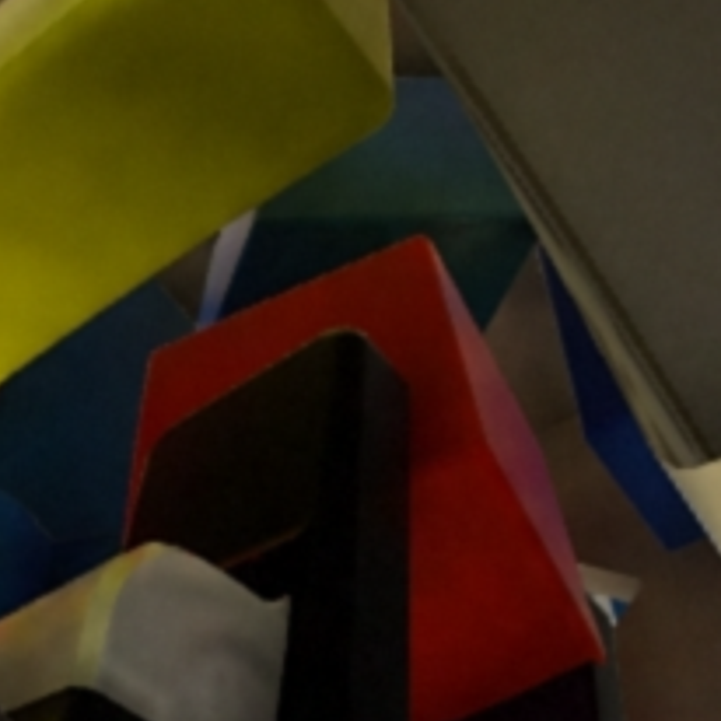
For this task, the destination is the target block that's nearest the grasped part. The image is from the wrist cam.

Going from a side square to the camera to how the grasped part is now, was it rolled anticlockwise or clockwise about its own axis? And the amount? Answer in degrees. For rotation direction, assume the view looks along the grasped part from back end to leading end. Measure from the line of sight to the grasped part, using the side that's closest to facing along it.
29 degrees anticlockwise

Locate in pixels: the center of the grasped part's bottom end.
(350, 400)

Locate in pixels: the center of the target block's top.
(350, 328)

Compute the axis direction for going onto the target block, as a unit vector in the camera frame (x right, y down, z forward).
[-0.05, -0.66, 0.75]

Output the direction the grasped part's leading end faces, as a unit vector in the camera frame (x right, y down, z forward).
[-0.04, -0.66, 0.75]

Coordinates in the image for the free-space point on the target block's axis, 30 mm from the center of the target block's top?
(350, 525)

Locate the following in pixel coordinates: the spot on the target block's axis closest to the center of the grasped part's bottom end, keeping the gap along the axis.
(350, 403)

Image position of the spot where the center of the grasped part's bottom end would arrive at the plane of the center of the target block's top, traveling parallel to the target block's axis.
(350, 326)

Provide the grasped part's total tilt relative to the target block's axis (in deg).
1
